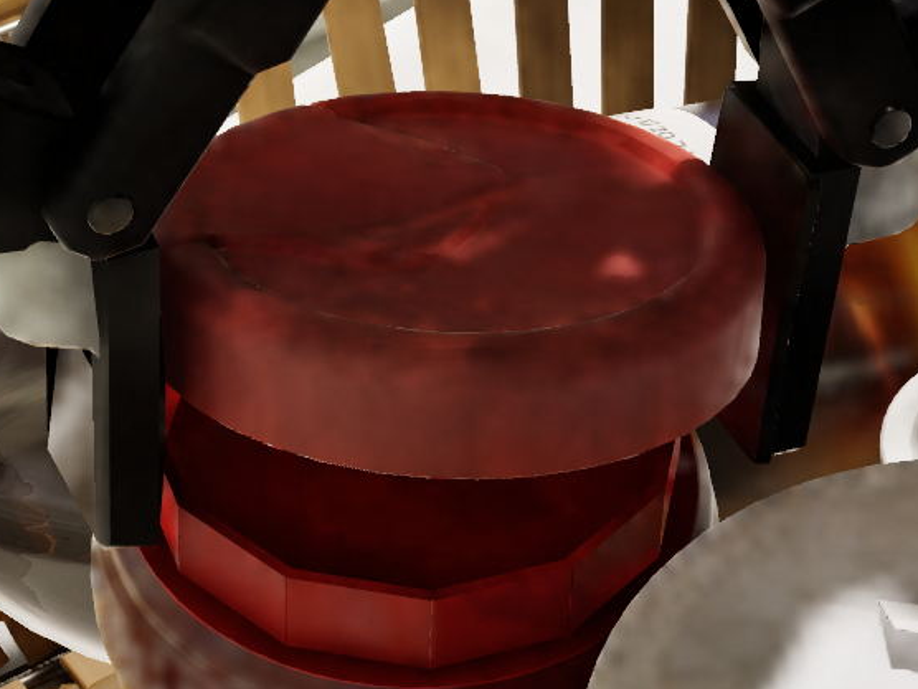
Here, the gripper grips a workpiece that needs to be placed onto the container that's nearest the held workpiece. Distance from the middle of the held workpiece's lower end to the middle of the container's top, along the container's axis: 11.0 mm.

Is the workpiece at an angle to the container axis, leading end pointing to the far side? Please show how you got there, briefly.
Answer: If it were straight, the workpiece would be seen about 47° from end-on
It's seen about 62° from end-on
Its upper end leans 62 - 47 = 15° to the far side, so its leading end points to the near side
Answer: No
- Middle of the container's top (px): (412, 398)
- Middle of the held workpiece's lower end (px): (448, 326)
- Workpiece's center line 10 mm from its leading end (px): (452, 240)
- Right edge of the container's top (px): (683, 408)
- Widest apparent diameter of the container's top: 536 px
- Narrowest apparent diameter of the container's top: 374 px
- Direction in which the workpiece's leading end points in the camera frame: [-0.03, 0.89, 0.45]
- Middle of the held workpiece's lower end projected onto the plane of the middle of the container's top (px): (445, 400)
